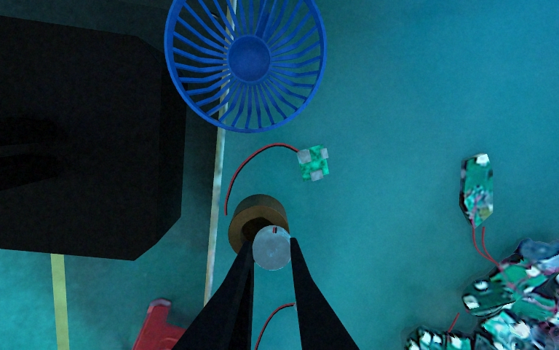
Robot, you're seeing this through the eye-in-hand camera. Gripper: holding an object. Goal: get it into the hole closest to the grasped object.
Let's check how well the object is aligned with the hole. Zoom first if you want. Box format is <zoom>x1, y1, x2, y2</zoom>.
<zoom>220, 160, 350, 290</zoom>
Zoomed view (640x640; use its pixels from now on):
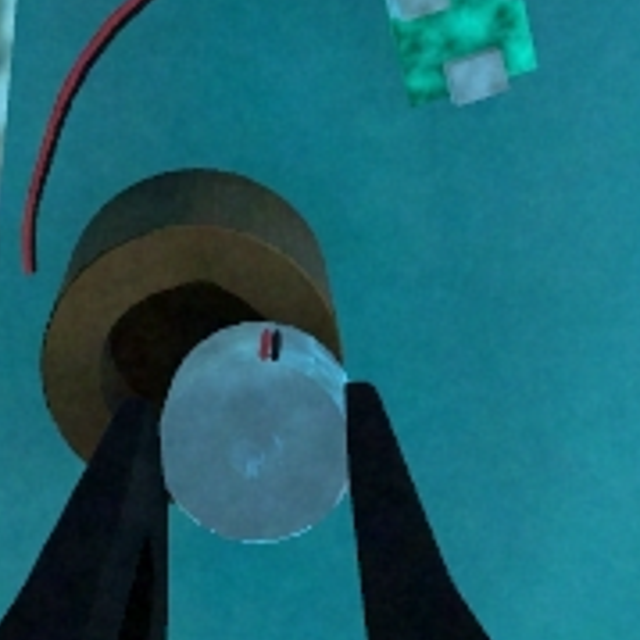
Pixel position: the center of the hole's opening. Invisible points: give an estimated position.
[192, 369]
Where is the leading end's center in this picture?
[260, 412]
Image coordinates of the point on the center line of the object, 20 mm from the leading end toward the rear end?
[253, 481]
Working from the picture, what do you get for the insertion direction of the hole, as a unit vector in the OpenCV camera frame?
[-0.05, -0.21, 0.98]
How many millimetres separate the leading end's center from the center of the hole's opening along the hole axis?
6.2 mm
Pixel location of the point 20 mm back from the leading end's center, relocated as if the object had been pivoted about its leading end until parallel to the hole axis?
[264, 497]
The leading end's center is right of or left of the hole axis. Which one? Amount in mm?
right, 9.0 mm
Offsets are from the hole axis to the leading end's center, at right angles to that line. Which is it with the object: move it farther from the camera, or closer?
Move it closer to the camera, 2.8 mm.
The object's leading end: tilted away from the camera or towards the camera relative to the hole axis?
away
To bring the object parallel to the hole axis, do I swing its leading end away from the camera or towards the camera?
towards
